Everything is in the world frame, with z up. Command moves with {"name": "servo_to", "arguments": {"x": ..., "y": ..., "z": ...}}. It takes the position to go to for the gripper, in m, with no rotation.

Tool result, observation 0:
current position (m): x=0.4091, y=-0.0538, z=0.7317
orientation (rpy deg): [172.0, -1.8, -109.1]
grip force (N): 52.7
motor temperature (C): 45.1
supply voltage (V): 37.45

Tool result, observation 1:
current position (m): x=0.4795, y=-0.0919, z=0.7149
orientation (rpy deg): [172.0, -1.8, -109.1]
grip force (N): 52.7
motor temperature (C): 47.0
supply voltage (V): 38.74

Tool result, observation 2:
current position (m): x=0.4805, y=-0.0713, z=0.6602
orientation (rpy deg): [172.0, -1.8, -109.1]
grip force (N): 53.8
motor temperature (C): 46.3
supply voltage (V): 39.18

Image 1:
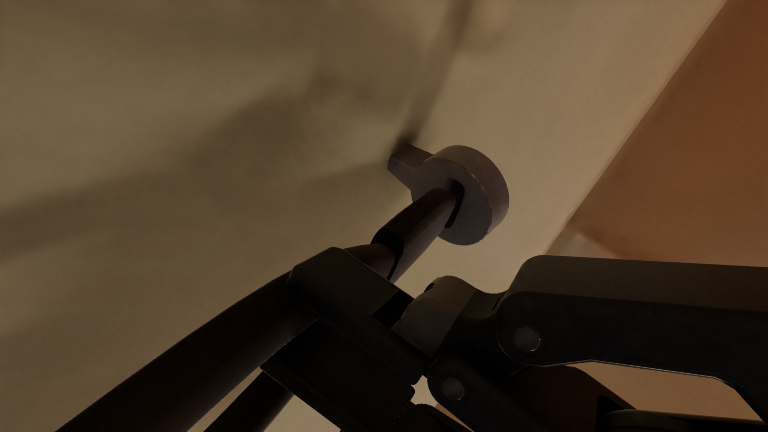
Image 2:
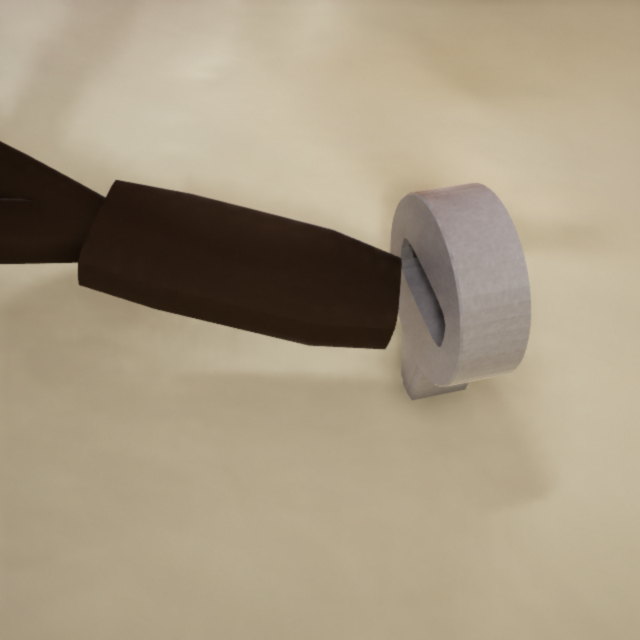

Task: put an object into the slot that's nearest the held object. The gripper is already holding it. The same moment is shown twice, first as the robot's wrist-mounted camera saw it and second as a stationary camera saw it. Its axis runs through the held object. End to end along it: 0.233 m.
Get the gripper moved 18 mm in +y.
{"name": "servo_to", "arguments": {"x": 0.4805, "y": -0.0533, "z": 0.6602}}
